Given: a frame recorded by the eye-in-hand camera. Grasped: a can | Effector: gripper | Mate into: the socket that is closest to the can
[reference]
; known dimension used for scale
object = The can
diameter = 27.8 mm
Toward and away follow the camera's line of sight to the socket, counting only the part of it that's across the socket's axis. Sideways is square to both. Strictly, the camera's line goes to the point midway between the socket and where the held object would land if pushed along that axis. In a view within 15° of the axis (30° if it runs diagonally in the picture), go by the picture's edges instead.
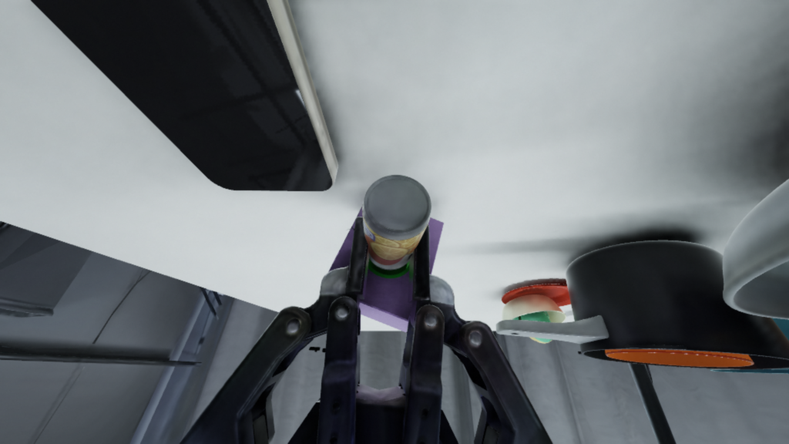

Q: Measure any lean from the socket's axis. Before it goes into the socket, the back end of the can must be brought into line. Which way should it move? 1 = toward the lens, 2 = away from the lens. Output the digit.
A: 2

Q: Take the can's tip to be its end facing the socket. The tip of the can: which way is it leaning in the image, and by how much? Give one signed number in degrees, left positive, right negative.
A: -5.0°

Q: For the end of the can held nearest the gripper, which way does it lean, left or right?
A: left
